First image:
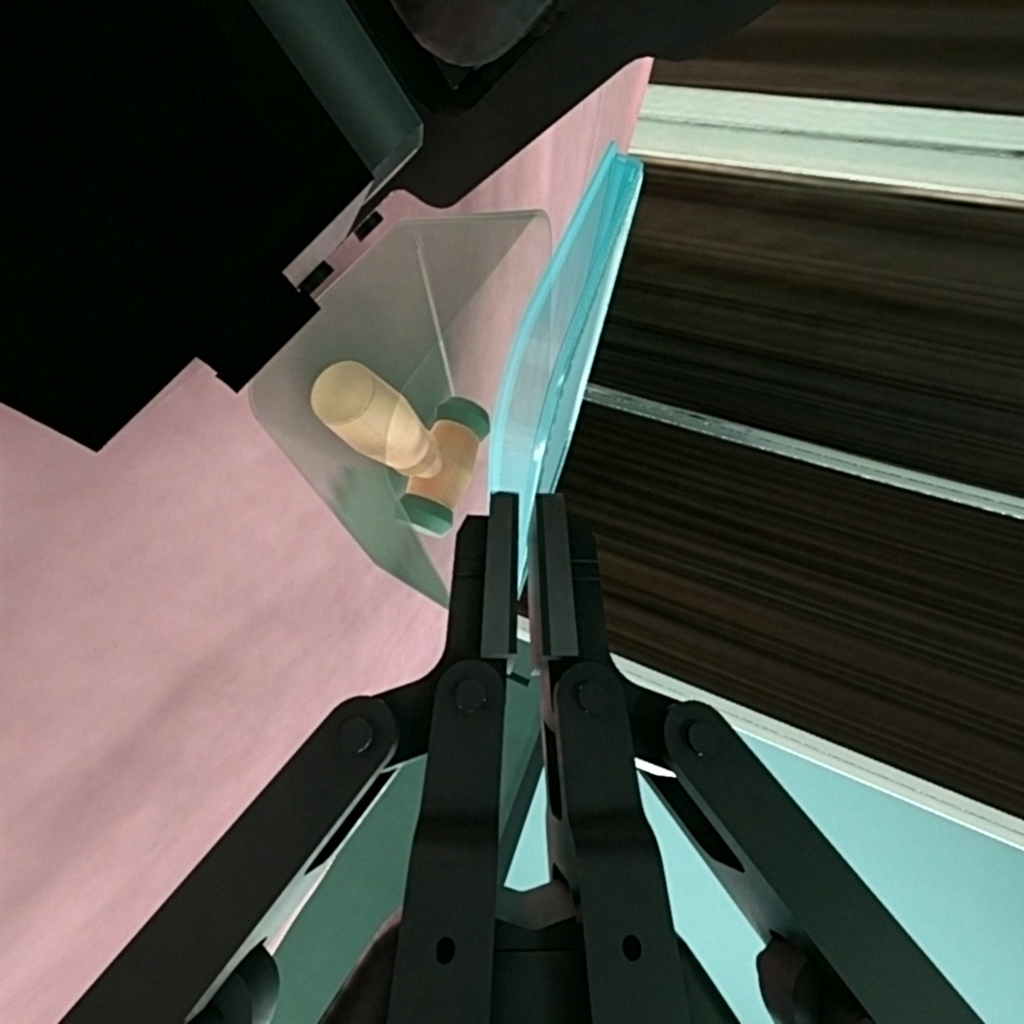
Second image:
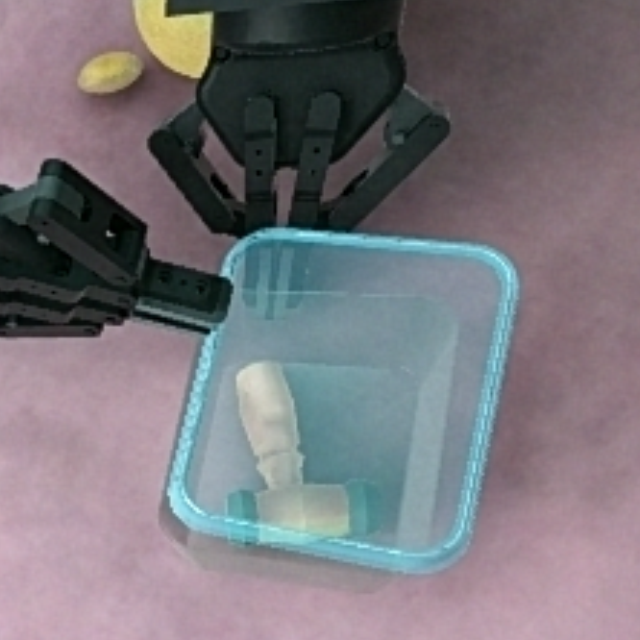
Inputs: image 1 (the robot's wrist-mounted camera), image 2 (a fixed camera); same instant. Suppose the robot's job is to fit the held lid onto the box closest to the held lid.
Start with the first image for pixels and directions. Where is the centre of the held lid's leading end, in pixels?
(539, 425)
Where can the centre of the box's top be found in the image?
(498, 452)
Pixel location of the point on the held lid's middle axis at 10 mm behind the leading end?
(565, 432)
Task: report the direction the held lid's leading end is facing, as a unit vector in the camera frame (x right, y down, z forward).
[-0.95, -0.29, 0.11]
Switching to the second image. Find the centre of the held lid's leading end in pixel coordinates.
(337, 393)
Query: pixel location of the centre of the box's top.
(304, 422)
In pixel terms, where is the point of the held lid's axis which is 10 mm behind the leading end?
(341, 384)
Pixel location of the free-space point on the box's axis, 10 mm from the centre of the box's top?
(306, 411)
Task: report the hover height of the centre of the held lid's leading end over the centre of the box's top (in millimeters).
12
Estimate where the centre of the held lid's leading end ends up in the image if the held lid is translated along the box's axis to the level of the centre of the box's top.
(335, 406)
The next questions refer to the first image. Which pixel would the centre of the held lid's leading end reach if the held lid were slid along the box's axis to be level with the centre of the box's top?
(508, 416)
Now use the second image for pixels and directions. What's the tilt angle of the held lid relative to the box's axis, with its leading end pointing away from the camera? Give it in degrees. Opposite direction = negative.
+7
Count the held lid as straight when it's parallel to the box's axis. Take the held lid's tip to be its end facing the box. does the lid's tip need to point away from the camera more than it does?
no
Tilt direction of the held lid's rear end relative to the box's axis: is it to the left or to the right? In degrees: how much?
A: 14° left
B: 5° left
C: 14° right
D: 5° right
D
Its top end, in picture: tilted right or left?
right
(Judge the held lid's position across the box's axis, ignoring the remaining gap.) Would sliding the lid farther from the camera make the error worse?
Yes
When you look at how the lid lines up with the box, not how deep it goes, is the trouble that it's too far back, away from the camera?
Yes
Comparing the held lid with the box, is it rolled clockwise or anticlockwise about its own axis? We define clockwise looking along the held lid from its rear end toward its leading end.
Clockwise
